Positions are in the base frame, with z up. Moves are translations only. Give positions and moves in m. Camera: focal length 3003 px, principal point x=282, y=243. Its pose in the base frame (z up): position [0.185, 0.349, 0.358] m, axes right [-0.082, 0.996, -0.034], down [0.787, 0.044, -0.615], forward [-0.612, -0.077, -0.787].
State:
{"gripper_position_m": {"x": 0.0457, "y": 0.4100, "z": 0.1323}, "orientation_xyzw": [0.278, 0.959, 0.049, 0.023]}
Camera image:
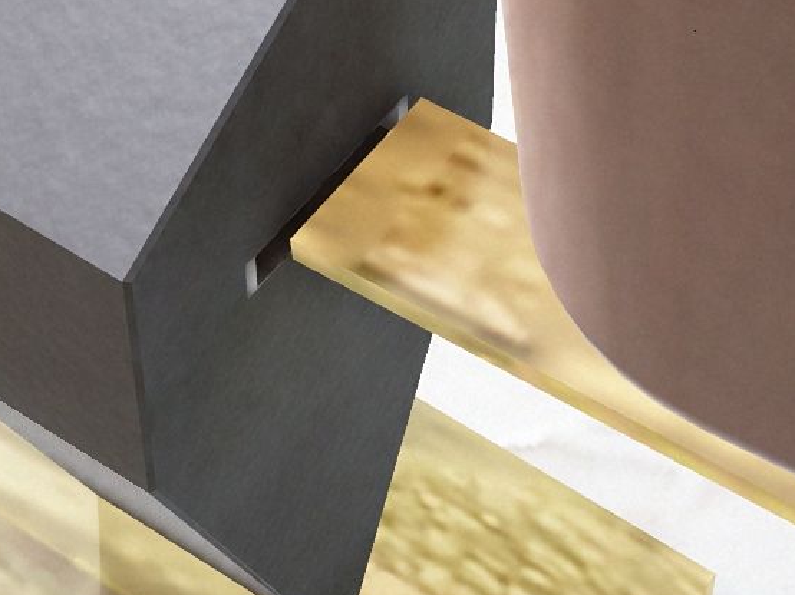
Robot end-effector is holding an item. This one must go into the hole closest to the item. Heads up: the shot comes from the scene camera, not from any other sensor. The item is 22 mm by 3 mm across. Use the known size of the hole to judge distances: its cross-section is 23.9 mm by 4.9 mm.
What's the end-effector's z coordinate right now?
0.1323

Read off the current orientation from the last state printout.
[0.278, 0.959, 0.049, 0.023]
